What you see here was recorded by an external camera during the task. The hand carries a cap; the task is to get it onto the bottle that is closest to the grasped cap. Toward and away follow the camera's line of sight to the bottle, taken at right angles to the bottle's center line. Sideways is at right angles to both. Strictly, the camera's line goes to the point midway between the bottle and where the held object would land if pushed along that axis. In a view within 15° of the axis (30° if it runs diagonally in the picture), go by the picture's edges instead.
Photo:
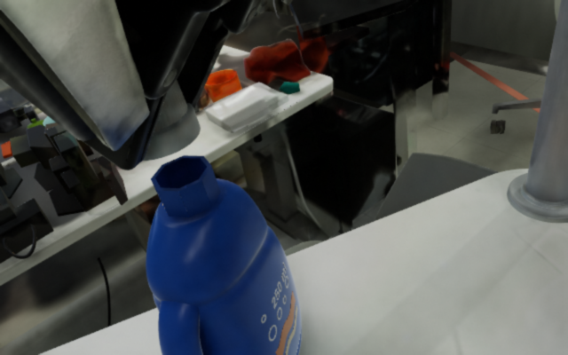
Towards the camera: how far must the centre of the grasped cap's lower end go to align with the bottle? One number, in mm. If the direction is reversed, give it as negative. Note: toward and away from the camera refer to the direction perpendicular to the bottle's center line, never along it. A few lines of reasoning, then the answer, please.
Bottom at x=161, y=139, bottle at x=181, y=172
Gap along the axis ≈ 10.9 mm
Pushed straight on, it lands at x=173, y=167
Its miss has a component of 7.7 px away from the camera
Scale that way ≈ 1.6 px/mm
Offset = 7.7 / 1.6 = 4.8 mm
=> 4.8
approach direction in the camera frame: [0.17, 0.79, 0.59]
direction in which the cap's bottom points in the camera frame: [0.18, 0.79, 0.59]
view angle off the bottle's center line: 58°
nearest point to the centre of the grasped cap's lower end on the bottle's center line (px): x=169, y=144
